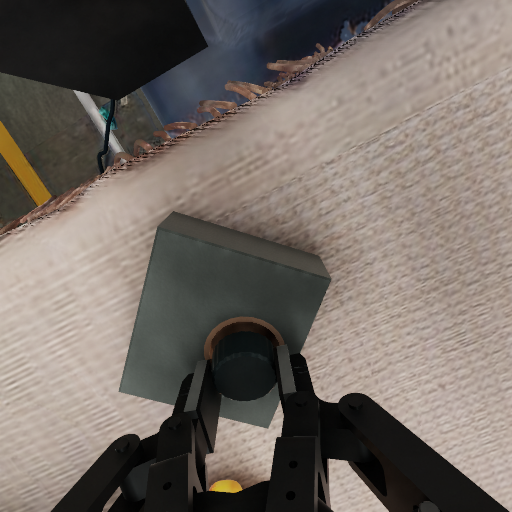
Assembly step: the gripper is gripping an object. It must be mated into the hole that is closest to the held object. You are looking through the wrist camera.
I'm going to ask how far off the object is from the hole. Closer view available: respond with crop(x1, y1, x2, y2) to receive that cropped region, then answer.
crop(170, 280, 290, 400)
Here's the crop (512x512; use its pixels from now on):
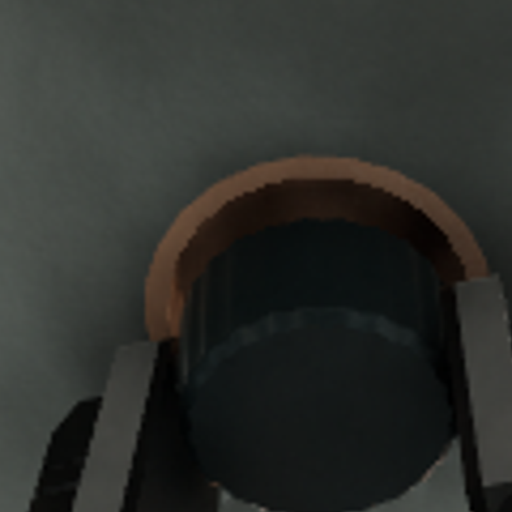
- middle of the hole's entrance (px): [319, 310]
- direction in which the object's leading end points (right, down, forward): [-0.05, -0.46, 0.89]

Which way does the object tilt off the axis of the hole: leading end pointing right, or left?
left
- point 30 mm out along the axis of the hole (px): [312, 487]
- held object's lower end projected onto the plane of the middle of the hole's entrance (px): [318, 308]
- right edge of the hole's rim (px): [470, 315]
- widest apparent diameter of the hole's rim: 303 px
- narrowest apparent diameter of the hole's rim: 258 px

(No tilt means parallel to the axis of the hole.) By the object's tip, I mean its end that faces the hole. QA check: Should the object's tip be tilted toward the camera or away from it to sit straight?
The tip should be tilted 7.9° away from the camera.

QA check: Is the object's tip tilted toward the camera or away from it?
The tip is tilted 7.9° toward the camera.
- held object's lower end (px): [317, 325]
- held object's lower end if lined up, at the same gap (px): [318, 327]
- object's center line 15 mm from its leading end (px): [320, 424]
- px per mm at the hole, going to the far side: 7.2
